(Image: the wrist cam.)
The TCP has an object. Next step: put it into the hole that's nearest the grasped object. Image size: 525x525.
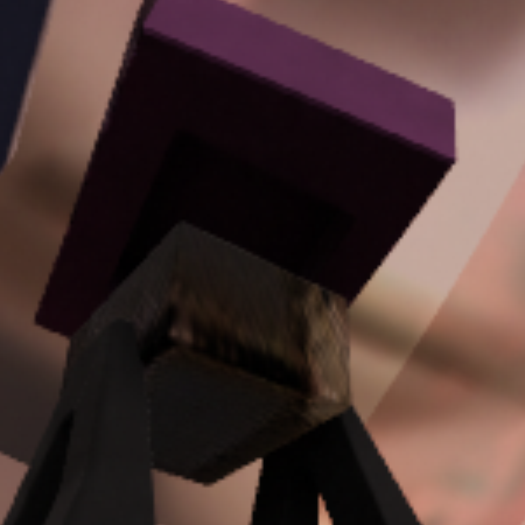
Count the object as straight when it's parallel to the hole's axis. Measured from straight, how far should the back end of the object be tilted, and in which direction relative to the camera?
8°, toward the camera

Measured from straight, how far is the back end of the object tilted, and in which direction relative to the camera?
8°, away from the camera

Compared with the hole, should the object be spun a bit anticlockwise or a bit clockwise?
anticlockwise

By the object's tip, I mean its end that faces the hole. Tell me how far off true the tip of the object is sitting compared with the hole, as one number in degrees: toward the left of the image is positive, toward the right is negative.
8°

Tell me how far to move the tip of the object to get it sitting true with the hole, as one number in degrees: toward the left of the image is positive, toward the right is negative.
-8°

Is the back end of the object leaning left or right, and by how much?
Right, 8°
